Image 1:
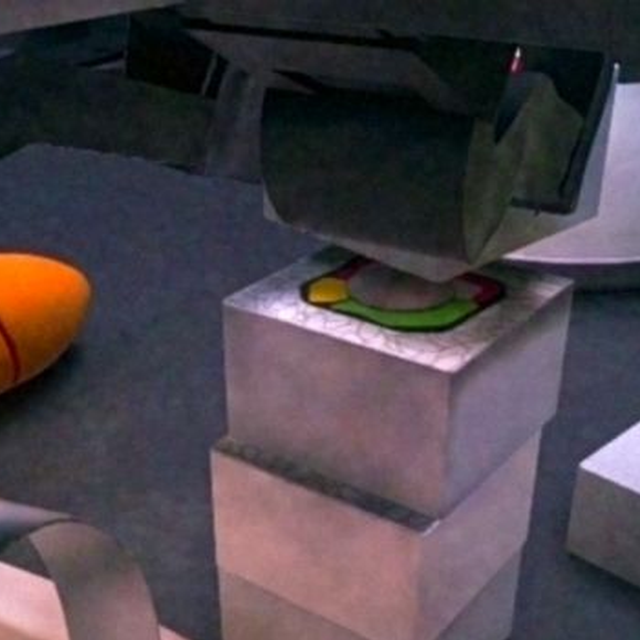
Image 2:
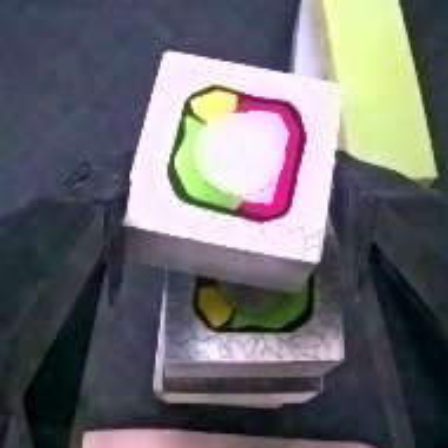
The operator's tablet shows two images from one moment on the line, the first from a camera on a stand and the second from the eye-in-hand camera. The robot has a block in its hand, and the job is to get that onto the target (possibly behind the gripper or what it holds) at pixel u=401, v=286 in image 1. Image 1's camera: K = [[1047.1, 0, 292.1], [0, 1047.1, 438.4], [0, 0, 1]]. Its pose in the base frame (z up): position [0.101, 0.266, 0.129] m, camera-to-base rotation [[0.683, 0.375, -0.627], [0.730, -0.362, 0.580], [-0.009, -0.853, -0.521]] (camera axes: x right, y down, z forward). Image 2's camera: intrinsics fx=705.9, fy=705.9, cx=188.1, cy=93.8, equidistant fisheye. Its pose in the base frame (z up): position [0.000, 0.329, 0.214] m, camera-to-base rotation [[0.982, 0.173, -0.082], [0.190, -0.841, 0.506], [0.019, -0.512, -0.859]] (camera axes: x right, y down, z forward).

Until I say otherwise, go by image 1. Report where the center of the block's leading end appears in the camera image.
(429,220)

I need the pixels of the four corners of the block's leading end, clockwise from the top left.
(261,220), (422,167), (599,219), (438,289)

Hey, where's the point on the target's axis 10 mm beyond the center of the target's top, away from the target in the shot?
(404,219)

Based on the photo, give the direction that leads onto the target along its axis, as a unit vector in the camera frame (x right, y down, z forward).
[0.01, 0.85, 0.52]

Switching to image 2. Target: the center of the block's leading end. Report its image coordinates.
(228,196)

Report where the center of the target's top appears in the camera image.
(254,277)

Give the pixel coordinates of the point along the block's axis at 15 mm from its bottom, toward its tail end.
(234,168)

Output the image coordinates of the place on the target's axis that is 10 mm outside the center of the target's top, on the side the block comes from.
(259,264)

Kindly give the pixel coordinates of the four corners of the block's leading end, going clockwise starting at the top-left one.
(165,105), (322,136), (298,295), (125,260)

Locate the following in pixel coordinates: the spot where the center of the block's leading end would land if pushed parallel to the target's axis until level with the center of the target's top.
(227,202)

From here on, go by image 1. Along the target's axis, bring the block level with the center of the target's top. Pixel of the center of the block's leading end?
(428,242)

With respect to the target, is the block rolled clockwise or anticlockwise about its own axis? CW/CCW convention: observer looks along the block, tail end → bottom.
Clockwise

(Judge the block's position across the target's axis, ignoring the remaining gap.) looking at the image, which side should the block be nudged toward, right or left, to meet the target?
left

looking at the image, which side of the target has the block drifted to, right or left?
right

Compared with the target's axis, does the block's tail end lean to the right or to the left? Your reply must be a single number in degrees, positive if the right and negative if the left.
0

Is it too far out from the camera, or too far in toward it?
Too far out from the camera, 18 mm.

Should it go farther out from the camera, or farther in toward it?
Farther in toward the camera, 18 mm.
